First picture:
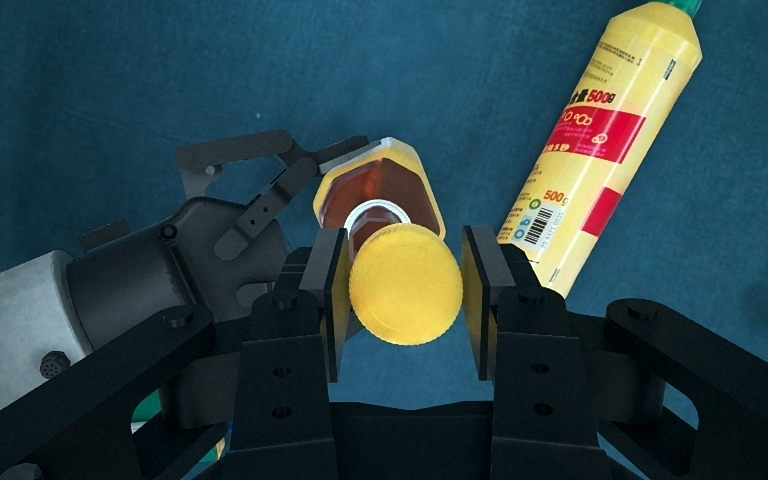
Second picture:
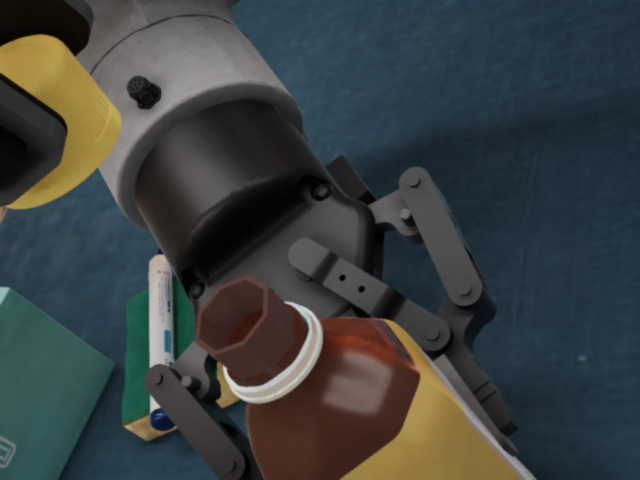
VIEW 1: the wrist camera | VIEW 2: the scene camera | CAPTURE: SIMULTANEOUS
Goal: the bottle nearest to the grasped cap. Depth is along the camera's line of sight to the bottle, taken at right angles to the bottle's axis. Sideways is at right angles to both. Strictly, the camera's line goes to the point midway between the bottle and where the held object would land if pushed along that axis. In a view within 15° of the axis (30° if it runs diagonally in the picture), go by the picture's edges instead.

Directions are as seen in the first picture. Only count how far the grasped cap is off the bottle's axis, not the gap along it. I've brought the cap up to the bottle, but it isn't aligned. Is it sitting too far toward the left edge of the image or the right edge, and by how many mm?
The right edge, 9.9 mm
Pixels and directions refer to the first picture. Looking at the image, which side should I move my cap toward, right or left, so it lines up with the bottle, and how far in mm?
Left, 9.9 mm
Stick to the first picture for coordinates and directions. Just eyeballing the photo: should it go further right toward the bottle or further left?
It should go further left.
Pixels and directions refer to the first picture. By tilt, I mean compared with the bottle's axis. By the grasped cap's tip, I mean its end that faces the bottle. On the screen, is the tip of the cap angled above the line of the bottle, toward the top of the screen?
No
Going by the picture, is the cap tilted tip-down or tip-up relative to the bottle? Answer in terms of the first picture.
tip-down
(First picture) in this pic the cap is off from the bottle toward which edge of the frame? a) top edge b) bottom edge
a
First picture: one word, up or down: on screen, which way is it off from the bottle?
up
